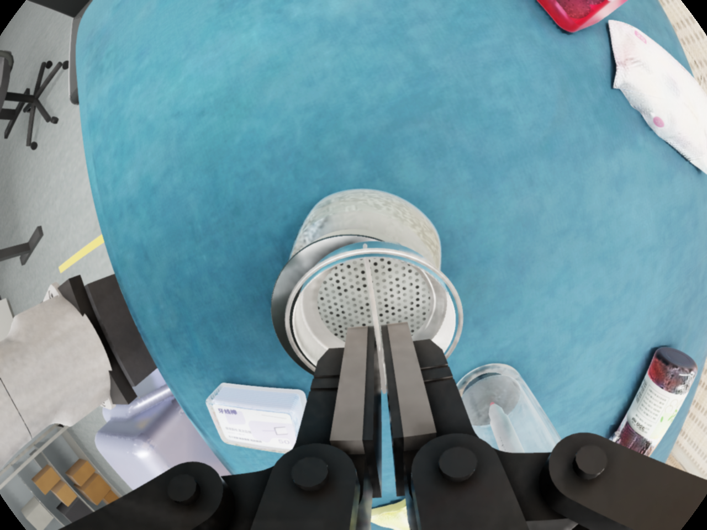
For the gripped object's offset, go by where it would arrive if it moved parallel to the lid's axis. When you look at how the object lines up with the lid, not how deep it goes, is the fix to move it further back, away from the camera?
Yes
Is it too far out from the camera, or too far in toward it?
Too far in toward the camera, 12.0 mm.
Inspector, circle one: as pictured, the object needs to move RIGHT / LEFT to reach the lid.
Left
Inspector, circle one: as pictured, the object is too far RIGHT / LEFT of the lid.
Right
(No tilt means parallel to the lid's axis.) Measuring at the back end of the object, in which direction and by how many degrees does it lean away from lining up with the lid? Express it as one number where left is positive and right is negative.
-5°
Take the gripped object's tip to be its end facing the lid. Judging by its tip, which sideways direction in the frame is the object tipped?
Left
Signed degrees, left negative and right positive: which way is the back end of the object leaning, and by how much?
+5°
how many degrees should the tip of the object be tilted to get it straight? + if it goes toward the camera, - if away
-12°
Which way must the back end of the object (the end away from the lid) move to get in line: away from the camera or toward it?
Toward it
